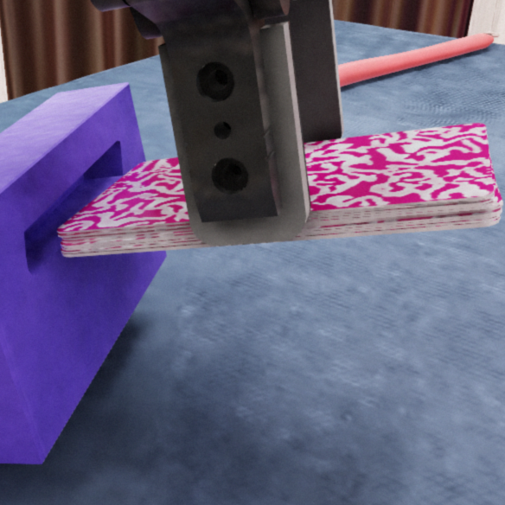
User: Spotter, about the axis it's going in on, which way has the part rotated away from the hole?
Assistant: Clockwise
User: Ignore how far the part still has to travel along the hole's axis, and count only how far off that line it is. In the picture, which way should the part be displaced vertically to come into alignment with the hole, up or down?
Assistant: Up
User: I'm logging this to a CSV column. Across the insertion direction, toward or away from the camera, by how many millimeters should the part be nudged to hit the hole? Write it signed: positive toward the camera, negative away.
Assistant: 2.5
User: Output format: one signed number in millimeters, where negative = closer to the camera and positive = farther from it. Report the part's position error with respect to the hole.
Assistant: 2.5
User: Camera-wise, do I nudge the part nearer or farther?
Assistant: nearer
